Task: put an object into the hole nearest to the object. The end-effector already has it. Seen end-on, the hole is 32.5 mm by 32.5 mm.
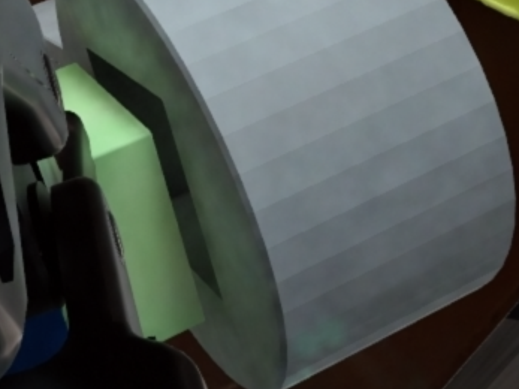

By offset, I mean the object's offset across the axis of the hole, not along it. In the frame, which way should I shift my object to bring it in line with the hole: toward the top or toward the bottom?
top
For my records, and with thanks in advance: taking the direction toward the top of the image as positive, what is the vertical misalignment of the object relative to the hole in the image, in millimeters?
-1.8 mm
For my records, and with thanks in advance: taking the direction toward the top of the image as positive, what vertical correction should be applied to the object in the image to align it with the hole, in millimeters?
+1.8 mm
